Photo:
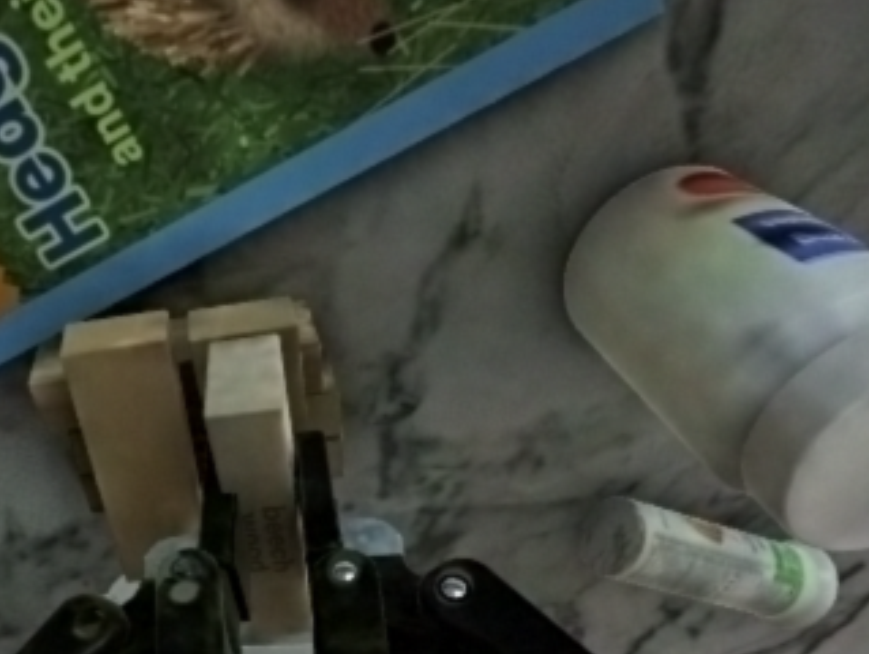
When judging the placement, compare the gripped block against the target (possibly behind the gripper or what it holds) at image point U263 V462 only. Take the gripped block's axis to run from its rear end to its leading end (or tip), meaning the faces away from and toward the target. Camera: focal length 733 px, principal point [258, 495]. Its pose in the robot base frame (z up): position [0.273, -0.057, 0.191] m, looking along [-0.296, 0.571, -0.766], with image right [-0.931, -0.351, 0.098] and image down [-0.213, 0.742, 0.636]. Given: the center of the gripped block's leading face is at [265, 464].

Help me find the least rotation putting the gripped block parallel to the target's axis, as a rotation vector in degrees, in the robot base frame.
[7, -4, 0]

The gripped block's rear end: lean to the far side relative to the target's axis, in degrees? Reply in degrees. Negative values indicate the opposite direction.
4

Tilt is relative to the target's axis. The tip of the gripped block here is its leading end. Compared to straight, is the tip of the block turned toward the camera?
Yes

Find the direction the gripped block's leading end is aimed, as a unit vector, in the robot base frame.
[-0.06, -0.12, -0.99]

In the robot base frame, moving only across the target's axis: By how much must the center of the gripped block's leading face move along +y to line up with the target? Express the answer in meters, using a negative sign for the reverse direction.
0.0041

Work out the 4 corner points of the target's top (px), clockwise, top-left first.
[186, 340], [299, 321], [323, 557], [235, 572]

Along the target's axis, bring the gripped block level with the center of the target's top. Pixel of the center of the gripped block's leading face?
[262, 449]

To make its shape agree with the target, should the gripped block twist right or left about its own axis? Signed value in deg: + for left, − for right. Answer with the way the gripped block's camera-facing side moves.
-1

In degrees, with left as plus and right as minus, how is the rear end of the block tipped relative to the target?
+7°

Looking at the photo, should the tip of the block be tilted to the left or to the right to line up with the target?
To the left.

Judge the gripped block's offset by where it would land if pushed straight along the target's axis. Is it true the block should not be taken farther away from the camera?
No

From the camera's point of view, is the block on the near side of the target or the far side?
The near side.

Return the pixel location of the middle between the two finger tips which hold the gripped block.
[269, 465]

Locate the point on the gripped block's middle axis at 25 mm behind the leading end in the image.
[265, 540]

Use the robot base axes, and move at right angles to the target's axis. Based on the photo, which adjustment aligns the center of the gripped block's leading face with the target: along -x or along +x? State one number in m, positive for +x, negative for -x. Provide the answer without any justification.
-0.0018
